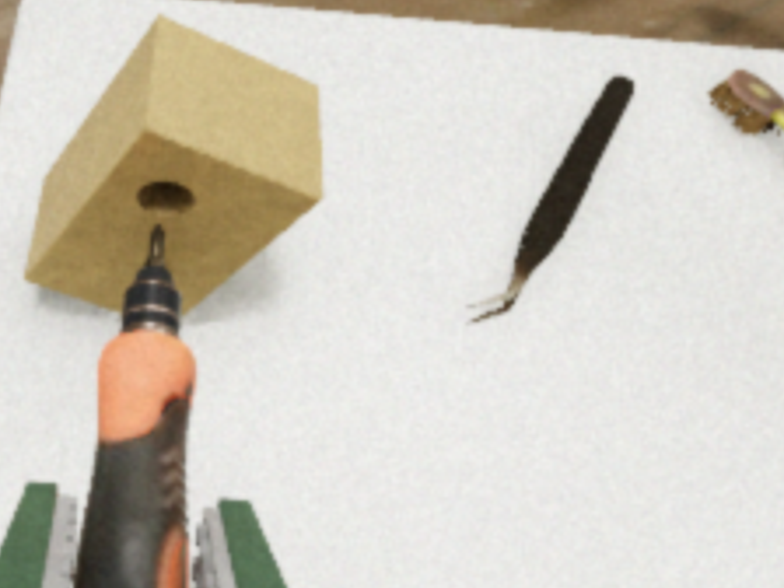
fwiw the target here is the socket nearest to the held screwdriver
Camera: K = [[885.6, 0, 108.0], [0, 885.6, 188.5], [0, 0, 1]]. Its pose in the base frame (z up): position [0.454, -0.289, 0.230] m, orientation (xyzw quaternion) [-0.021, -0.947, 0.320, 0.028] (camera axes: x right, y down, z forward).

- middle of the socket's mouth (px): (166, 199)
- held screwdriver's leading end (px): (158, 224)
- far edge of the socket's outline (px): (164, 216)
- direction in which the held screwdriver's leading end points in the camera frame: [0.10, -0.74, 0.67]
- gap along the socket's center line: 3.4 mm
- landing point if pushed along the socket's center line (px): (159, 211)
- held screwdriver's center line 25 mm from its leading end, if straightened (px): (147, 332)
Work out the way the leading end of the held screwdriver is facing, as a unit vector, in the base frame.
[-0.16, -0.98, -0.08]
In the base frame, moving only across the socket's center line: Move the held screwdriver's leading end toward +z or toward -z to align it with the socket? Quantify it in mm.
+z, 4.4 mm
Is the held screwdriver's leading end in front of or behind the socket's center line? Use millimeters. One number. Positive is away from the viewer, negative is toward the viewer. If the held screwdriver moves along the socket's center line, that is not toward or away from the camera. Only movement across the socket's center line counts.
4.3
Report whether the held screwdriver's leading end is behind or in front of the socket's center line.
behind
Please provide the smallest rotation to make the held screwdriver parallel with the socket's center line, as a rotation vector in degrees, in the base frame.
[-5, 1, -1]
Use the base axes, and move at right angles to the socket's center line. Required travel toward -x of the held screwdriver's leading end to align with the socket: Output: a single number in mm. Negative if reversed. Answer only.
0.9
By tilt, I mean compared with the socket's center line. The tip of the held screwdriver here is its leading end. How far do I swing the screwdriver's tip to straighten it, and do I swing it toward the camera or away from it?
5°, toward the camera
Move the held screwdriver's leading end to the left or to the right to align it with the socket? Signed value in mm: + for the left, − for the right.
-1.1
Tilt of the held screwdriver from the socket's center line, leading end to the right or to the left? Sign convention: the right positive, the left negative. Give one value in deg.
-1
